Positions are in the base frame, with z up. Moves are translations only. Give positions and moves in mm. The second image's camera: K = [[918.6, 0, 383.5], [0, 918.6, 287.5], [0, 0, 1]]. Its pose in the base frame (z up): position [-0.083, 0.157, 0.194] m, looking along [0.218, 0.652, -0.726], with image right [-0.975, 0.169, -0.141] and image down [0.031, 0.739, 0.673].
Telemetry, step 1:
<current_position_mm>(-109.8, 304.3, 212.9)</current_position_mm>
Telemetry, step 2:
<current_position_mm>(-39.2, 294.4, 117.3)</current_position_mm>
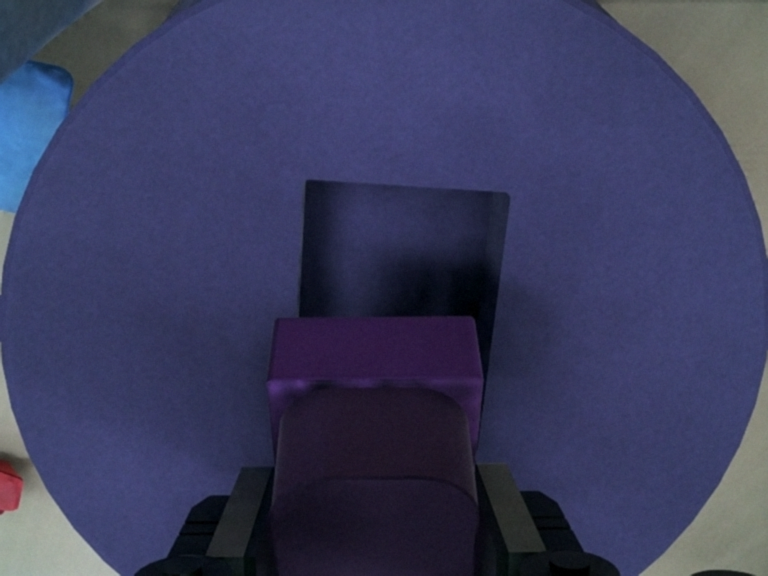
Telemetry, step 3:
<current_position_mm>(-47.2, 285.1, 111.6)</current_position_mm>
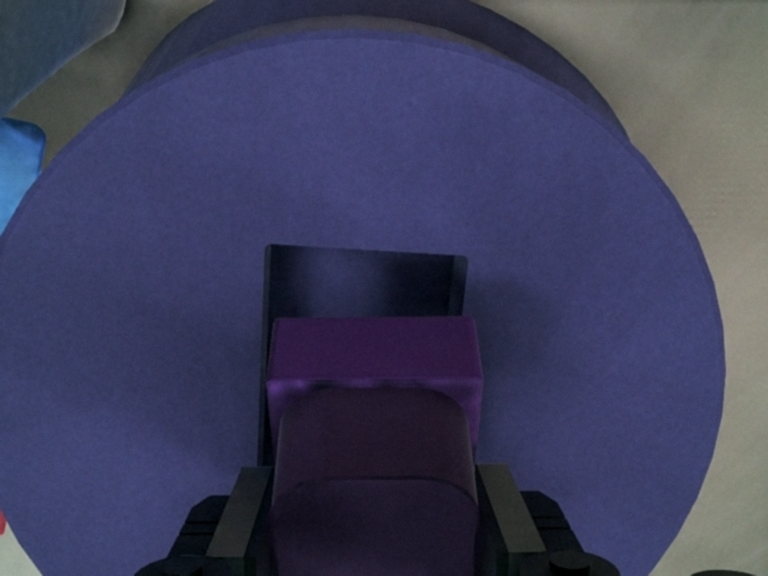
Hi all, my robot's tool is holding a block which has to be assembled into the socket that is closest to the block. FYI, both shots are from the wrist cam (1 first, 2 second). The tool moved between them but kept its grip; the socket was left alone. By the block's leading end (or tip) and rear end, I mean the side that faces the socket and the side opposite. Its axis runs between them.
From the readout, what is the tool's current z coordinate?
111.6
